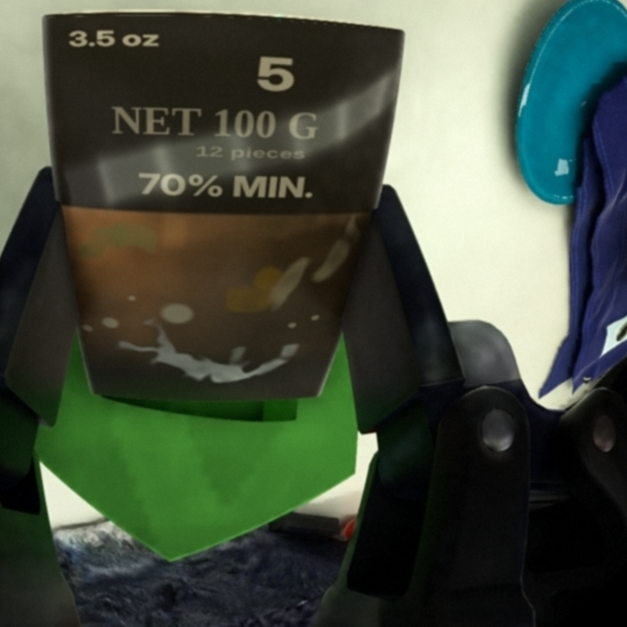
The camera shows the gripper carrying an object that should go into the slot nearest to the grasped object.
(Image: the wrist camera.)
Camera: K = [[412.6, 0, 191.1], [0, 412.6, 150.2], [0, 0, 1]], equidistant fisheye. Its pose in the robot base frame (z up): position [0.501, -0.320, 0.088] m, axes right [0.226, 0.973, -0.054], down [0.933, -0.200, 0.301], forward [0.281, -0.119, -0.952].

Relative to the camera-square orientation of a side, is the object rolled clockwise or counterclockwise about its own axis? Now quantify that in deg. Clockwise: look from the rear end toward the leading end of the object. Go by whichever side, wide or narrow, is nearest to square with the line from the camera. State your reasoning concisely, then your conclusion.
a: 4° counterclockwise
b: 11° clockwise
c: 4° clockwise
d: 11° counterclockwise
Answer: Across its leading end, its midline runs from (98, 361) to (311, 364)
Square to the camera, that would run from (100, 356) to (312, 369)
So it's rolled about 4° counterclockwise
So: a
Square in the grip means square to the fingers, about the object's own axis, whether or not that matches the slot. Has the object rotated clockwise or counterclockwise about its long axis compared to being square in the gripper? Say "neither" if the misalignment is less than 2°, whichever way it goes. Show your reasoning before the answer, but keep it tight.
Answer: Across its leading end, its midline runs from (98, 361) to (311, 364)
Square in the fingers, that would run from (99, 359) to (312, 366)
So it's rolled about 1° counterclockwise
So: neither
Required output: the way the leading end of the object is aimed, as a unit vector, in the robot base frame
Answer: [0.97, -0.25, -0.05]
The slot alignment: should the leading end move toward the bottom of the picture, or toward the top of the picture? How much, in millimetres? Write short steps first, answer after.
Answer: Leading end at (206, 367), slot at (201, 371)
Gap along the axis ≈ 8.2 mm
Pushed straight in, it lands at (200, 372)
Its miss has a component of 0.4 px toward the bottom of the picture
Scale that way ≈ 3.89 px/mm
Offset = 0.4 / 3.89 = 0.1 mm
So: 0.1 mm up
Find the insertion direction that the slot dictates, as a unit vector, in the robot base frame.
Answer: [0.76, -0.33, -0.55]
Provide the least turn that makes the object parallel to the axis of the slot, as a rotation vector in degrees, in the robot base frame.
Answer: [7, 30, -8]
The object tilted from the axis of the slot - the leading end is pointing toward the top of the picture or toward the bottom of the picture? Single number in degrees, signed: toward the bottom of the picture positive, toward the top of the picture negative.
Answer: 31
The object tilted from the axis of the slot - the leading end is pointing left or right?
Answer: right
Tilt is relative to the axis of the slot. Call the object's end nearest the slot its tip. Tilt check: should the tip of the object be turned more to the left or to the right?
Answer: left
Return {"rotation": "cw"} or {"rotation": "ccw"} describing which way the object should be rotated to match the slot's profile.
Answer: {"rotation": "cw"}
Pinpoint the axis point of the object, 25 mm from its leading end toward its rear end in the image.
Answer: (212, 284)
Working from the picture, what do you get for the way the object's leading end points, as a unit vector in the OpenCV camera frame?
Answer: [-0.02, 0.94, 0.35]
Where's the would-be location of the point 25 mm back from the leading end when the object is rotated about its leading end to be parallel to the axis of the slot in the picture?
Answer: (228, 347)
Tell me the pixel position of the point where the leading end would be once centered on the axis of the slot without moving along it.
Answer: (206, 367)
